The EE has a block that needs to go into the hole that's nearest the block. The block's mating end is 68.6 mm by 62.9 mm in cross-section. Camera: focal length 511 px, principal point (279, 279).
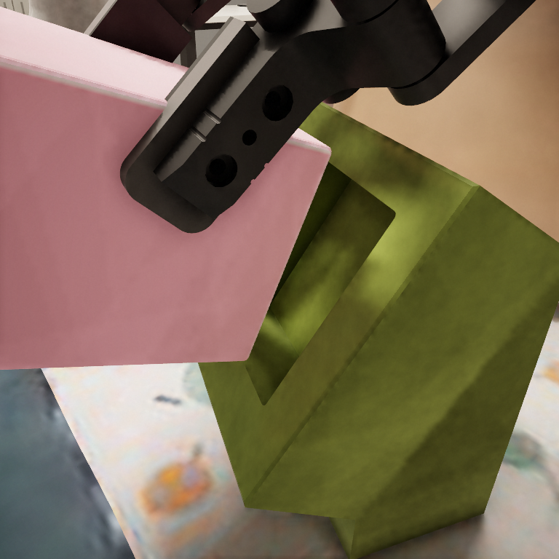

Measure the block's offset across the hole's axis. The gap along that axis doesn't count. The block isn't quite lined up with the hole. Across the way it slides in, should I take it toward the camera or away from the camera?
toward
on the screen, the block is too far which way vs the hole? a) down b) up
b
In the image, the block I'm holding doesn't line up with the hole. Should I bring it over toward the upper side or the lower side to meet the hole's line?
lower
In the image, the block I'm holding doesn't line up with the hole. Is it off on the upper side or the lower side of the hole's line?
upper
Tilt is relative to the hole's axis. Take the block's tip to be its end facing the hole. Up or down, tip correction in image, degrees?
Down 14.7°
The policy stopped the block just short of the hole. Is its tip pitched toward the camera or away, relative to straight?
Its tip is pitched away from the camera.
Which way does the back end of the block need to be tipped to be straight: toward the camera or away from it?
The back end needs to be tipped away from the camera.
